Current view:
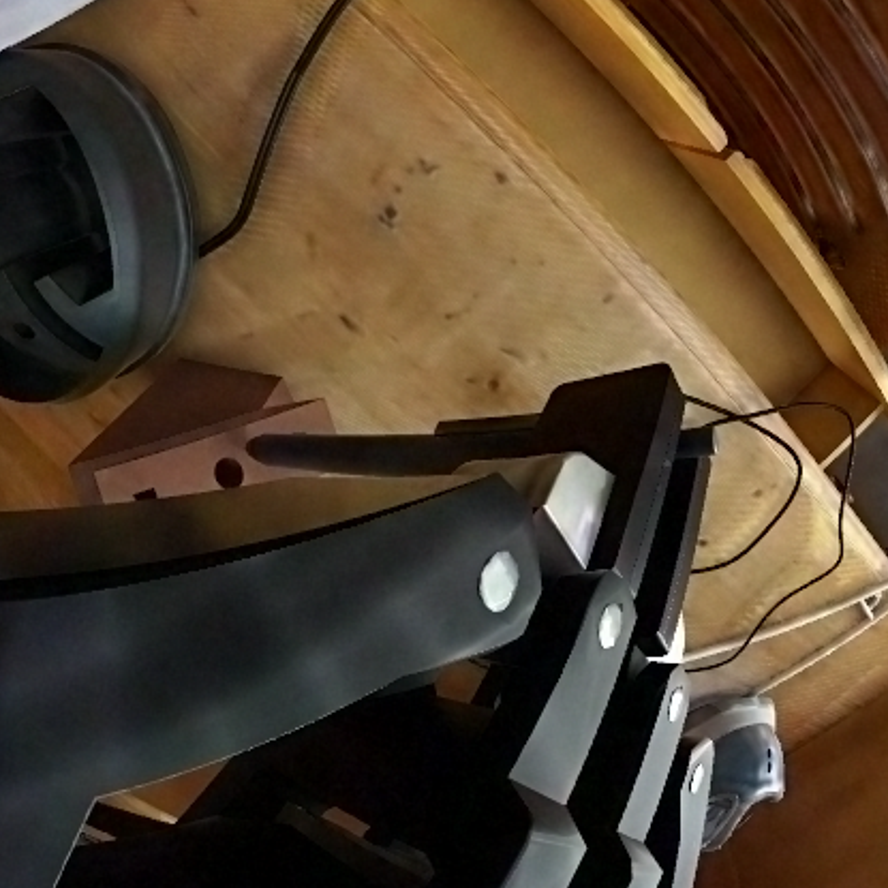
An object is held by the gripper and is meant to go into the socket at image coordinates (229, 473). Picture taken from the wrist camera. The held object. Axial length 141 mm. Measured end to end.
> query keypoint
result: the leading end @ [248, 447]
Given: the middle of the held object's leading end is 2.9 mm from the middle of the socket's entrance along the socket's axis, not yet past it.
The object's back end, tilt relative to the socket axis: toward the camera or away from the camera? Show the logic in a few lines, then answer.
Leading end at [248, 447]
50 mm back along its center line: [343, 454]
If it were straight, that would be at [337, 441]
The difference has a component of 5.4 px away from the camera
At about 3.28 px/mm, that's 5.4 / 3.28 = 1.6 mm
Its back end leans asin(1.6 / 50) = 2° that way, so its leading end points toward the camera
Final answer: away

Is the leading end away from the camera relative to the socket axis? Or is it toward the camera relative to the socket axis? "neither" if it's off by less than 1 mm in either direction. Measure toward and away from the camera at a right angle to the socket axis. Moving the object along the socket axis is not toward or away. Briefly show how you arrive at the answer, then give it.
Leading end at [248, 447], socket at [229, 473]
Gap along the axis ≈ 2.9 mm
Pushed straight in, it lands at [244, 448]
Its miss has a component of 17.0 px away from the camera
Scale that way ≈ 2.81 px/mm
Offset = 17.0 / 2.81 = 6.0 mm
Final answer: away

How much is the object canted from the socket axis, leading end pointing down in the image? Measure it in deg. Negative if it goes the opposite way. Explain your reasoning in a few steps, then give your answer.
Leading end at [248, 447]
50 mm back along its center line: [343, 454]
If it were straight, that would be at [337, 441]
The difference has a component of 13.0 px down in the image
At about 3.93 px/mm, that's 13.0 / 3.93 = 3.3 mm
Its back end leans asin(3.3 / 50) = 4° that way, so its leading end points up in the image
Final answer: -4

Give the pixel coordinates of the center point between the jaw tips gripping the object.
[636, 423]
